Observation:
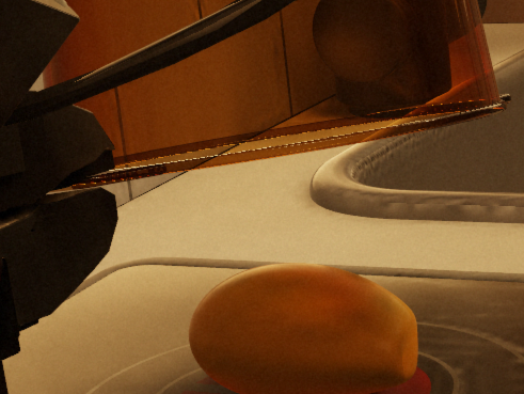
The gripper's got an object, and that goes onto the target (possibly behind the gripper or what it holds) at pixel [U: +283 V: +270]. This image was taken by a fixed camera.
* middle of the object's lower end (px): (277, 145)
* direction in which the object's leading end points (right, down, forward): [0.16, 0.98, 0.12]
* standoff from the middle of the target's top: 25.0 mm
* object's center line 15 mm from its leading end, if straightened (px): (268, 65)
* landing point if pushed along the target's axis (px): (292, 275)
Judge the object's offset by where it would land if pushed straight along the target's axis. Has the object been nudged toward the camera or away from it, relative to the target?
Toward it
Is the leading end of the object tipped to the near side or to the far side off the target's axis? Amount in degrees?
11° to the near side
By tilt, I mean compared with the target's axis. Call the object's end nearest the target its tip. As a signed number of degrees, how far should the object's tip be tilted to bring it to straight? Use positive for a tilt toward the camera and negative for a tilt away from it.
-11°
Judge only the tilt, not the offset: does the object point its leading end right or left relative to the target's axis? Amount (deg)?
3° right
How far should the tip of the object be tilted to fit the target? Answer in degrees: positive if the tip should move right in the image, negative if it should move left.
-3°
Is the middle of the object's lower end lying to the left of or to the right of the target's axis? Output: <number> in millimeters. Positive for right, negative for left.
+1.5
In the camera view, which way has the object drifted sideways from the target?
To the right
